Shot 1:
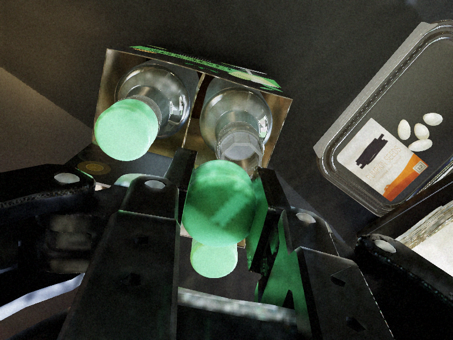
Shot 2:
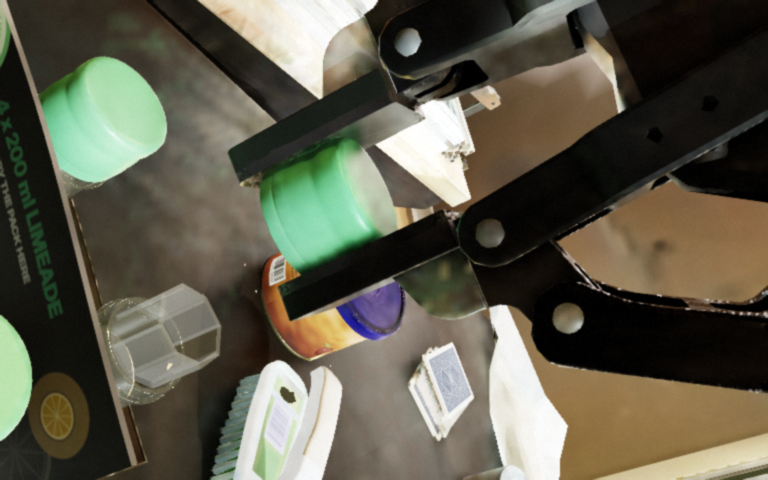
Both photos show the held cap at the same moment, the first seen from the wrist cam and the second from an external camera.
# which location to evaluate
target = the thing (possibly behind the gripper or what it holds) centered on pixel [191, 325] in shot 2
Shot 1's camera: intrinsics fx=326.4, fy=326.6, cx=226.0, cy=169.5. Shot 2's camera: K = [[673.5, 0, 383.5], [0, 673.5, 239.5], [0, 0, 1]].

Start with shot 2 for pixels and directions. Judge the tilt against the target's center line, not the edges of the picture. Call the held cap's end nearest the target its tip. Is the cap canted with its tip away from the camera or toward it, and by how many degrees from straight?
Tip toward the camera, 4.1°

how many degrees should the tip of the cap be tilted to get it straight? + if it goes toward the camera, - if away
-4.1°

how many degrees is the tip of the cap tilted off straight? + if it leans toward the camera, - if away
+4.1°

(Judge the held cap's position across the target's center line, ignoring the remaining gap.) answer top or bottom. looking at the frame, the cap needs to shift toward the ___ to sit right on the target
bottom

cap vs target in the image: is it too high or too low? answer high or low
high

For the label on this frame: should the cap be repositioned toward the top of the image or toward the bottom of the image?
Bottom
